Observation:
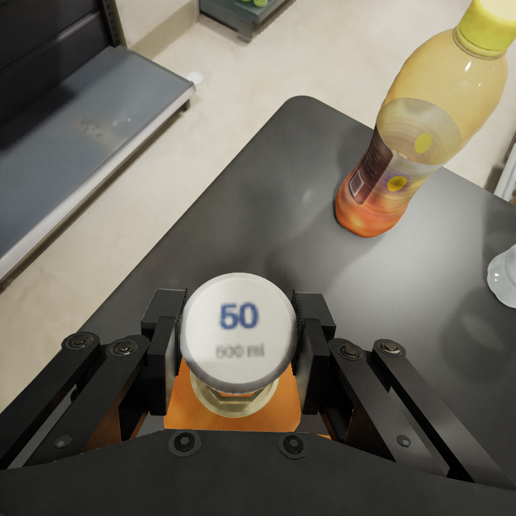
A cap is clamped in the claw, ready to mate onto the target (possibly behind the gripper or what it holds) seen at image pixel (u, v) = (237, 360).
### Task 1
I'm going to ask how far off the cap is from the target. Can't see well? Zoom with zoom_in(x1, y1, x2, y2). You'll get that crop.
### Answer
zoom_in(150, 240, 360, 450)
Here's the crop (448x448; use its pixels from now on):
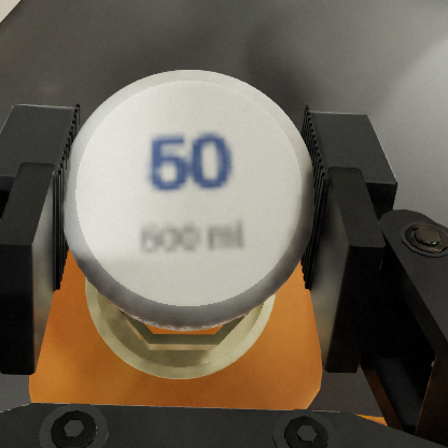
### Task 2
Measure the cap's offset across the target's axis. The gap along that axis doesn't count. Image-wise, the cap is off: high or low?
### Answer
High
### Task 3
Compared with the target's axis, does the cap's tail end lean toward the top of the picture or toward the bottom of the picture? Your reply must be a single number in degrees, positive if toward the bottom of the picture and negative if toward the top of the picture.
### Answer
+3
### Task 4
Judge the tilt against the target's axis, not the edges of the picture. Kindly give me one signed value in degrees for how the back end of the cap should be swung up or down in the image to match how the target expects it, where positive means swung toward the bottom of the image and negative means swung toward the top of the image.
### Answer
-3°
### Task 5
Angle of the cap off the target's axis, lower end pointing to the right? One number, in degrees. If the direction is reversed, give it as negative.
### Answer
+1
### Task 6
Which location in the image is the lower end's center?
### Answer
(187, 213)
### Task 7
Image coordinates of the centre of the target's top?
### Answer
(186, 258)
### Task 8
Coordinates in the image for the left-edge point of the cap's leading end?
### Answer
(76, 212)
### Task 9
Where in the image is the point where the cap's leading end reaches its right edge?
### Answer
(296, 215)
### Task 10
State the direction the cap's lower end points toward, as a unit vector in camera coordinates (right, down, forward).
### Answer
[-0.07, 0.36, 0.93]
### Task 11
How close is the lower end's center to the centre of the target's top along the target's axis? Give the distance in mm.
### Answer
Can't tell exactly when looking along the axis: probably 0 to 14 mm. A side view would help.
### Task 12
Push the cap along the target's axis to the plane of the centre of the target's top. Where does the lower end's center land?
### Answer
(185, 225)
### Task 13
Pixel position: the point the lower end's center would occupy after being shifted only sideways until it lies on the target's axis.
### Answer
(188, 249)
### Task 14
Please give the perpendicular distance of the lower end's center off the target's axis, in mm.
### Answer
5.1
